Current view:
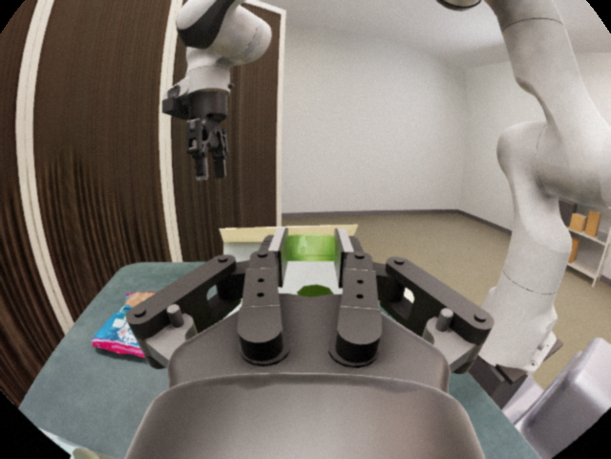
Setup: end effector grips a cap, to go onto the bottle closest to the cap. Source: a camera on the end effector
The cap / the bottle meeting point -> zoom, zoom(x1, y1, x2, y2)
zoom(270, 220, 390, 340)
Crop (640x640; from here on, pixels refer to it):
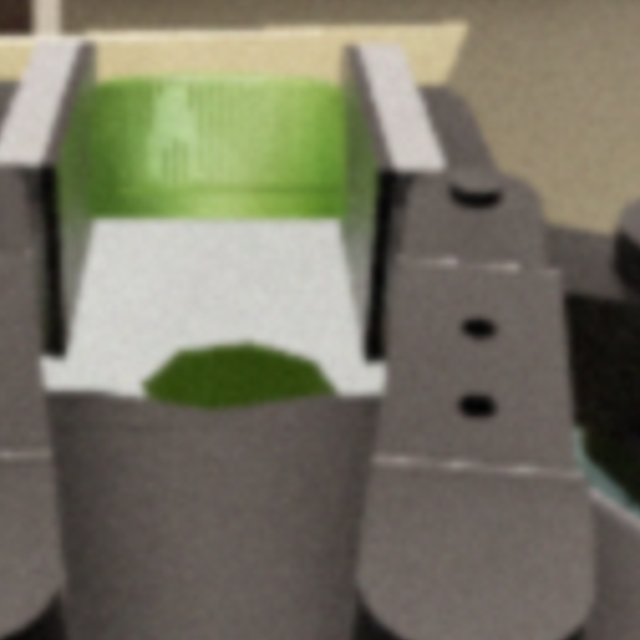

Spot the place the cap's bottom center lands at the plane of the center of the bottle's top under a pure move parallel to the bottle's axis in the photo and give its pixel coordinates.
(210, 390)

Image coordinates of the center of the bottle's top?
(241, 391)

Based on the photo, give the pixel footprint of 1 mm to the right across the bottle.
8.1

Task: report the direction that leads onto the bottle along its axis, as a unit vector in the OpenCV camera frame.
[-0.02, 0.95, 0.31]

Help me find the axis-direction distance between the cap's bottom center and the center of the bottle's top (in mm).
23.8

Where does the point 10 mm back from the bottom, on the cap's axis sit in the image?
(217, 133)

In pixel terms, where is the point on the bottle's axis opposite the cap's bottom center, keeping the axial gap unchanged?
(250, 220)

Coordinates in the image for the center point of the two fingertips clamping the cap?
(217, 138)

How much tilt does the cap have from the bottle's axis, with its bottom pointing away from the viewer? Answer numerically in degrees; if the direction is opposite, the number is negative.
-25

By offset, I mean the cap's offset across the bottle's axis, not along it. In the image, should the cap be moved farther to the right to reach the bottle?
Yes

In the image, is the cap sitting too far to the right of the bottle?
No

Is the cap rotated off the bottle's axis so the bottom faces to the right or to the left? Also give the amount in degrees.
2° right

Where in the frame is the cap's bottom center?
(217, 219)
